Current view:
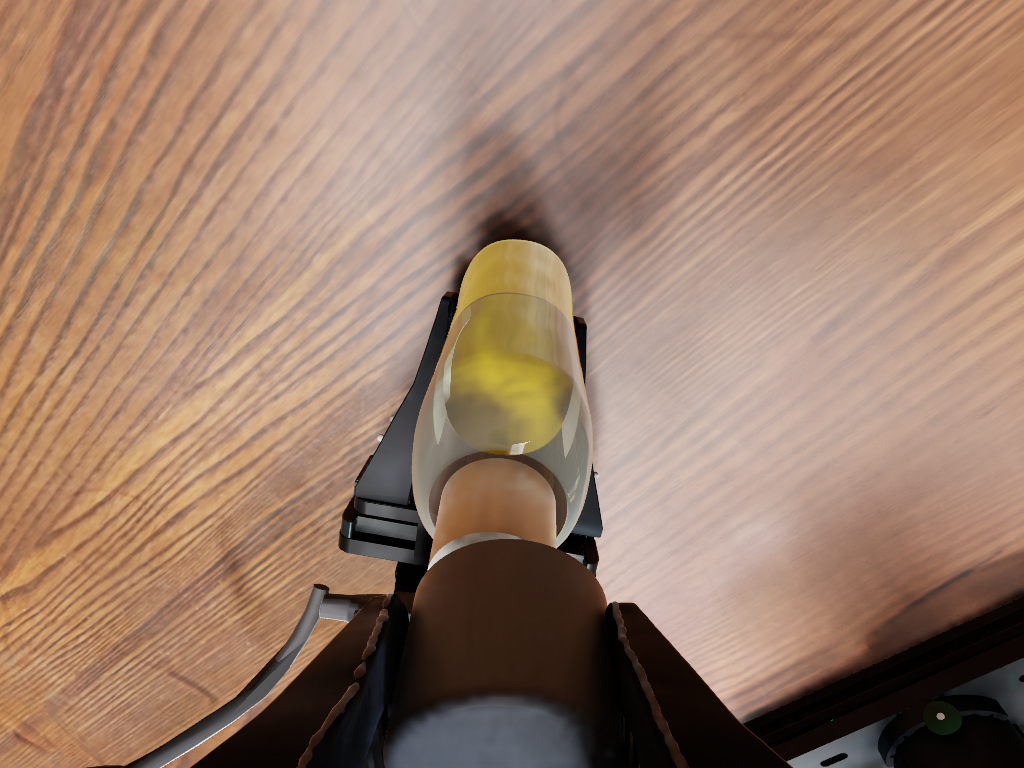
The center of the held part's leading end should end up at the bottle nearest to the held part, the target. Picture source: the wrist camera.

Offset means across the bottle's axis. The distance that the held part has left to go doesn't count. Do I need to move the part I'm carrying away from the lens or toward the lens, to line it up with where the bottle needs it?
I need to move it away from the lens.

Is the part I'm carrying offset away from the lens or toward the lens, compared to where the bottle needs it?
It's offset toward the lens.

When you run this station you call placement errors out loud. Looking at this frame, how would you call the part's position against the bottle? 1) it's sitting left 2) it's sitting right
2

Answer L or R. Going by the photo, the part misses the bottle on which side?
R
